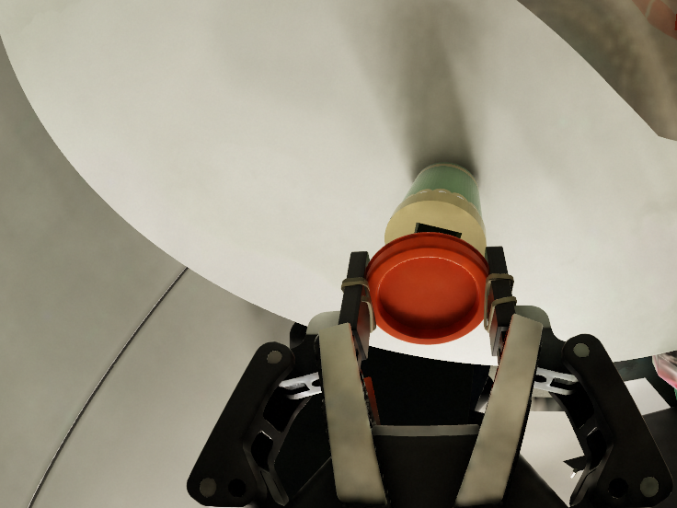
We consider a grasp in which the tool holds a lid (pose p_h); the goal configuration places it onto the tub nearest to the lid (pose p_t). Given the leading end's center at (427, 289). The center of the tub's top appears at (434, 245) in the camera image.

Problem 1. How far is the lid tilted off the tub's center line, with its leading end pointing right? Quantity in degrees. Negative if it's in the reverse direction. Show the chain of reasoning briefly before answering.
Leading end at (427, 289)
10 mm back along its center line: (428, 305)
If it were straight, that would be at (424, 307)
The difference has a component of 3.6 px right
At about 2.66 px/mm, that's 3.6 / 2.66 = 1.4 mm
Its tail end leans asin(1.4 / 10) = 8° that way, so its leading end points left
Final answer: -8
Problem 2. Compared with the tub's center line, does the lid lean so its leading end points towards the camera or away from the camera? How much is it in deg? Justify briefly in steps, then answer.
Leading end at (427, 289)
10 mm back along its center line: (428, 305)
If it were straight, that would be at (424, 307)
The difference has a component of 2.3 px towards the camera
At about 1.82 px/mm, that's 2.3 / 1.82 = 1.3 mm
Its tail end leans asin(1.3 / 10) = 7° that way, so its leading end points away from the camera
Final answer: Away, 7°
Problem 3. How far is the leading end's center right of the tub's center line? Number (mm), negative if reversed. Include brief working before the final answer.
Leading end at (427, 289), tub at (434, 245)
Gap along the axis ≈ 27.6 mm
Pushed straight on, it lands at (436, 247)
Its miss has a component of 2.4 px right
Scale that way ≈ 2.22 px/mm
Offset = 2.4 / 2.22 = 1.1 mm
Final answer: 1.1
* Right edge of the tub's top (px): (485, 256)
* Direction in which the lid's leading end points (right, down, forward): [0.04, -0.55, 0.83]
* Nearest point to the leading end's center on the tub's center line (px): (425, 287)
